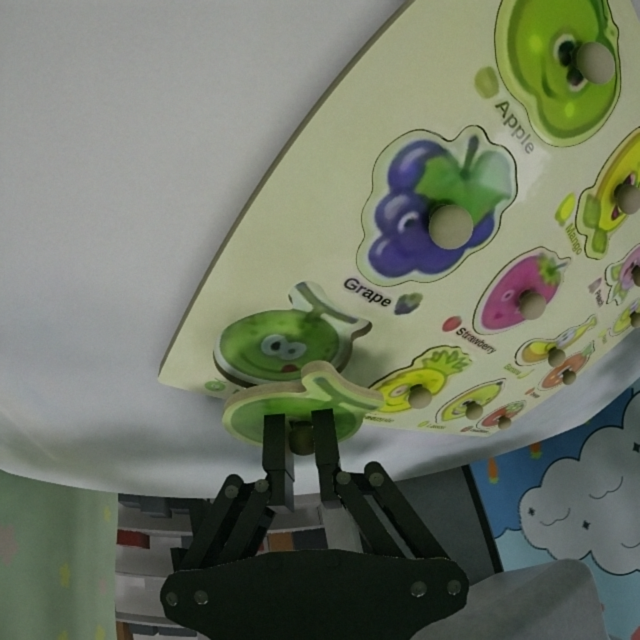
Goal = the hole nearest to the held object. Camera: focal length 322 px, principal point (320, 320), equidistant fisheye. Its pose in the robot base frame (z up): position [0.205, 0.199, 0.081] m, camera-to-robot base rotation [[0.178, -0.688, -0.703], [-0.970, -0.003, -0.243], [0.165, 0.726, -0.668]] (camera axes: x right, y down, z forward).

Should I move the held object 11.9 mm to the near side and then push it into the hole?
Not yet. Tilt the held object's rear end 5° right, pivoting on its leading end. Then make that move, and slide it straight in.

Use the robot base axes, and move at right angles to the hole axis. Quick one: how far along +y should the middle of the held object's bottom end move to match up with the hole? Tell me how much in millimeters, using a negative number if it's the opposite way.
2.3

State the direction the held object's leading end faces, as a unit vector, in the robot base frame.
[0.01, -0.09, -1.00]

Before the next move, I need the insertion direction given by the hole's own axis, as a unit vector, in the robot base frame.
[0.00, 0.00, -1.00]

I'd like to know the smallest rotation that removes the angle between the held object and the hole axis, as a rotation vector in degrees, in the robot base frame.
[5, 0, 0]
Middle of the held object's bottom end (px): (301, 410)
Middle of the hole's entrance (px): (292, 349)
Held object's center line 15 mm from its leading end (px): (303, 448)
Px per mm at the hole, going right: 2.7
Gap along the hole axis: 19.9 mm
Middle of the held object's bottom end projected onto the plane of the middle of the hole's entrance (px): (294, 367)
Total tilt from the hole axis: 5°
